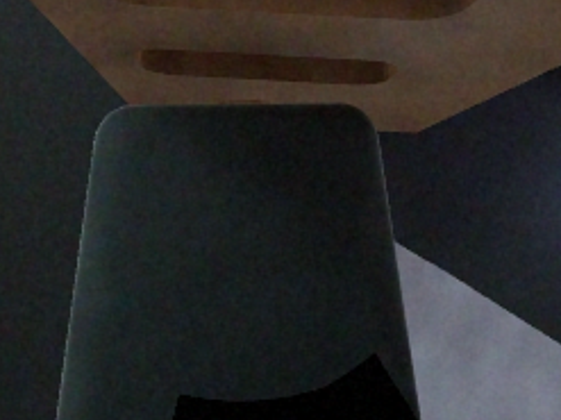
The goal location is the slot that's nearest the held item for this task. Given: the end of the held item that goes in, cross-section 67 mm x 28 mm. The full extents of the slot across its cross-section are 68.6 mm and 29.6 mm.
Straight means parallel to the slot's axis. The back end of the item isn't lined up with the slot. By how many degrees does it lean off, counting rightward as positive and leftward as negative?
+3.7°

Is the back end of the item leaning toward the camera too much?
Yes

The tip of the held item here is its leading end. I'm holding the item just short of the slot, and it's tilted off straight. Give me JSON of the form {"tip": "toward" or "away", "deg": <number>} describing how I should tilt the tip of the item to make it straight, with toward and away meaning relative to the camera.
{"tip": "toward", "deg": 16.2}

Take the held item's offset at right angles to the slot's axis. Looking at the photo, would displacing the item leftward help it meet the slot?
No

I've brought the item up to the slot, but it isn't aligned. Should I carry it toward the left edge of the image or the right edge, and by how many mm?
The right edge, 6.6 mm

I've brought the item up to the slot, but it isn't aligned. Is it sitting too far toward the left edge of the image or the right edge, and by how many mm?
The left edge, 6.6 mm
